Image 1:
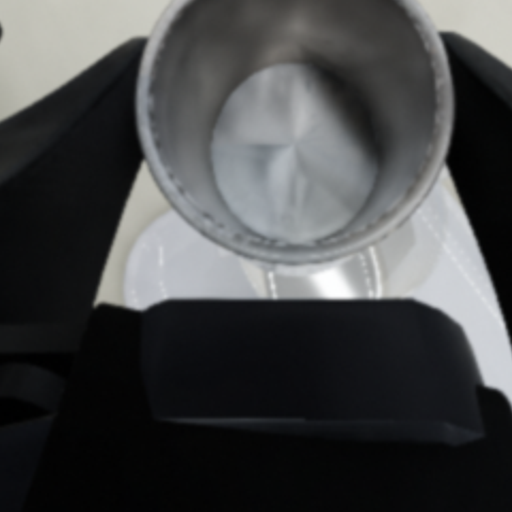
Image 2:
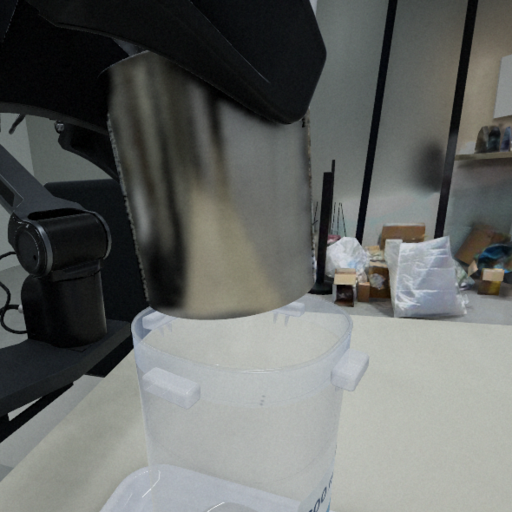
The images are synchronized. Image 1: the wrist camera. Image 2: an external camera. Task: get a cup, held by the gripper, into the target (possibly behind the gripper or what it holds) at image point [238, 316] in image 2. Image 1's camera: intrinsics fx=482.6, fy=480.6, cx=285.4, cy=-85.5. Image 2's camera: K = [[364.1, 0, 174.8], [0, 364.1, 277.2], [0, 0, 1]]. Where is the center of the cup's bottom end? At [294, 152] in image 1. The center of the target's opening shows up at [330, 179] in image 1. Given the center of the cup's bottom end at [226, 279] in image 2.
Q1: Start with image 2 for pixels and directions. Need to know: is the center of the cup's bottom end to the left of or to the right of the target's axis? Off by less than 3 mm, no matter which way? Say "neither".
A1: left
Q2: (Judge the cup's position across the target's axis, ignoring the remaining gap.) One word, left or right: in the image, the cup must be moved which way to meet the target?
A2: right
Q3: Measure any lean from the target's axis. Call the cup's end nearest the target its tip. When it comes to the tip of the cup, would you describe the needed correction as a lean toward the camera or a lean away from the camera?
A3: Toward
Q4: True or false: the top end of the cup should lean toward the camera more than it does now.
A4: False
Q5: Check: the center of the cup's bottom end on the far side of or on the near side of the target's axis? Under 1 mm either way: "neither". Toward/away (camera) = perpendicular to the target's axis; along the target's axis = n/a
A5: far side
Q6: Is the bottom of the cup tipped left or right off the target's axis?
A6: right
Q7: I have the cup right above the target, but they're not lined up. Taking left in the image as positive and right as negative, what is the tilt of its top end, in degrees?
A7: 6°
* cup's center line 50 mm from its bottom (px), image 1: [294, 110]
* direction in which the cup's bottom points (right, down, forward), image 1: [0.02, 0.62, 0.79]
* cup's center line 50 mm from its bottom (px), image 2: [210, 154]
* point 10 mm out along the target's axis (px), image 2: [237, 291]
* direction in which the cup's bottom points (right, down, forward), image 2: [0.17, 0.93, 0.34]
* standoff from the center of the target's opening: 11 mm
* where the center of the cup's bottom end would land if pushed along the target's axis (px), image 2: [226, 304]
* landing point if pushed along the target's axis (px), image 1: [295, 164]
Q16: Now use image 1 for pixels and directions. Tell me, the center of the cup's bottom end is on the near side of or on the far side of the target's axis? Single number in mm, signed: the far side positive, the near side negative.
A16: 4
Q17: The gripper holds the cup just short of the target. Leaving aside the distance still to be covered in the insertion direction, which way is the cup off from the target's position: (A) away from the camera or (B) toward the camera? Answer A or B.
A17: A
